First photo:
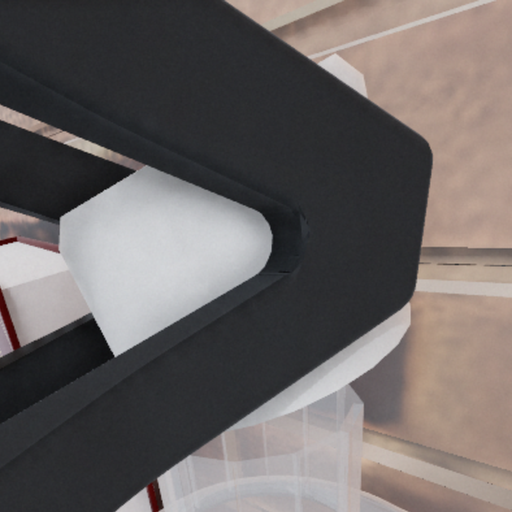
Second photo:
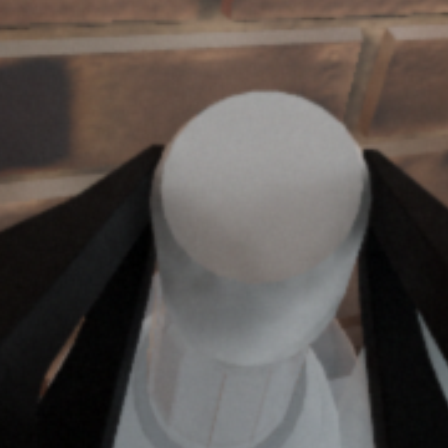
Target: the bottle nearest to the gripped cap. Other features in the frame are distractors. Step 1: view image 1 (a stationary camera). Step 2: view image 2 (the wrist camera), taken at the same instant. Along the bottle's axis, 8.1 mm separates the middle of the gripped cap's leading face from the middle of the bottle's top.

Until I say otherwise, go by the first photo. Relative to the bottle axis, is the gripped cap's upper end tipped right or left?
left
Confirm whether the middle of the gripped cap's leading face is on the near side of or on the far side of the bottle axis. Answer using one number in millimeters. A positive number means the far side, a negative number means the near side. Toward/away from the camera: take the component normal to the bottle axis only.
-0.6
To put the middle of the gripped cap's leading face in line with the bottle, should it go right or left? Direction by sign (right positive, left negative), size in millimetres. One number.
-3.0
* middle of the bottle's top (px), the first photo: [247, 408]
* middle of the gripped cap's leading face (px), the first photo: [264, 358]
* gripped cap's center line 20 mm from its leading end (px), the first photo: [210, 221]
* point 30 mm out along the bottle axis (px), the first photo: [226, 193]
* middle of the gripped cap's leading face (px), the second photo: [255, 255]
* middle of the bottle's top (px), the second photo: [238, 292]
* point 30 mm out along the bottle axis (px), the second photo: [263, 183]
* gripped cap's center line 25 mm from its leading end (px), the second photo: [261, 191]
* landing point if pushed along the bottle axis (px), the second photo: [249, 282]
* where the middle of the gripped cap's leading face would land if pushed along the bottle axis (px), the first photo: [267, 408]
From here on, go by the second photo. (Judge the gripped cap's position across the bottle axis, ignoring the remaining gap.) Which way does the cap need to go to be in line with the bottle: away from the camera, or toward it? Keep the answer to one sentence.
It needs to go toward the camera.
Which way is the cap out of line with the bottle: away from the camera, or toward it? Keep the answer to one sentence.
It is out of line away from the camera.
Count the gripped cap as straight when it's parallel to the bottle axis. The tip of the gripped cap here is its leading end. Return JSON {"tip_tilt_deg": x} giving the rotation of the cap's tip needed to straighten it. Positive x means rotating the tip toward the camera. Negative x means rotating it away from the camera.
{"tip_tilt_deg": 15}
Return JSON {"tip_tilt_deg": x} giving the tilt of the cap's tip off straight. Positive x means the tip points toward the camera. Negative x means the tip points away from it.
{"tip_tilt_deg": -15}
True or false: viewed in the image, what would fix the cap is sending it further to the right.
False
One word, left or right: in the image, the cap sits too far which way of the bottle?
right
